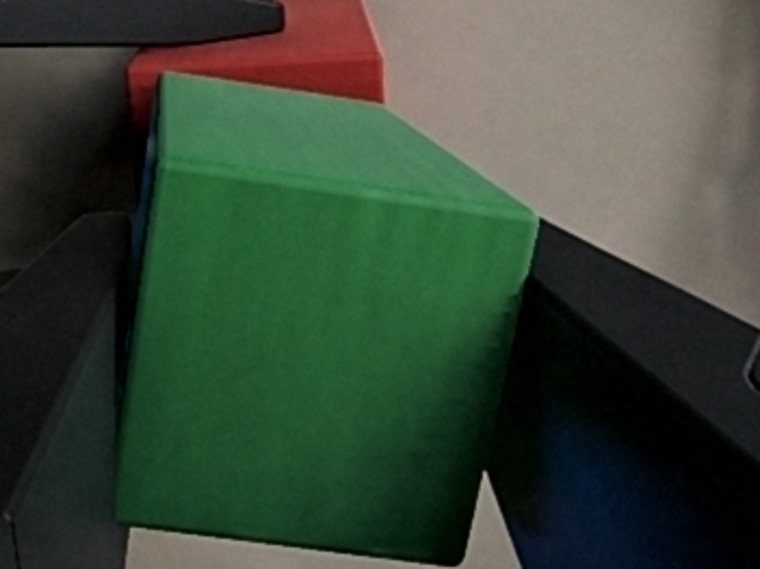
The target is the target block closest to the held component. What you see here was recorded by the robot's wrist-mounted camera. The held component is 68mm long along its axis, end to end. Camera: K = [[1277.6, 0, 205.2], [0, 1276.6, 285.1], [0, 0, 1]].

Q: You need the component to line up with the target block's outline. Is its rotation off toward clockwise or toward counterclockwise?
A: It's off toward clockwise.
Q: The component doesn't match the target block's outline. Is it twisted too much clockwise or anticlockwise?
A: clockwise
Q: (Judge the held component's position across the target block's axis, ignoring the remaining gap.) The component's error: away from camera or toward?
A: Away from the camera.
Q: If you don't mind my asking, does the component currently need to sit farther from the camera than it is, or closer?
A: closer
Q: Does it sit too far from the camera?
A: Yes.
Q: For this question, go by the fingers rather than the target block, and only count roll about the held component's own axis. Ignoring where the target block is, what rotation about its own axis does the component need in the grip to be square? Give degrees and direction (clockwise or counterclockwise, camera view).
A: 11° counterclockwise
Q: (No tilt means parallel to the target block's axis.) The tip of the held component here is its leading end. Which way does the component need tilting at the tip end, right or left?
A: Right
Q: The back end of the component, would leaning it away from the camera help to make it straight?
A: Yes
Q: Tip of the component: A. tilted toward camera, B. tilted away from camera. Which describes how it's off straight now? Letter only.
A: B
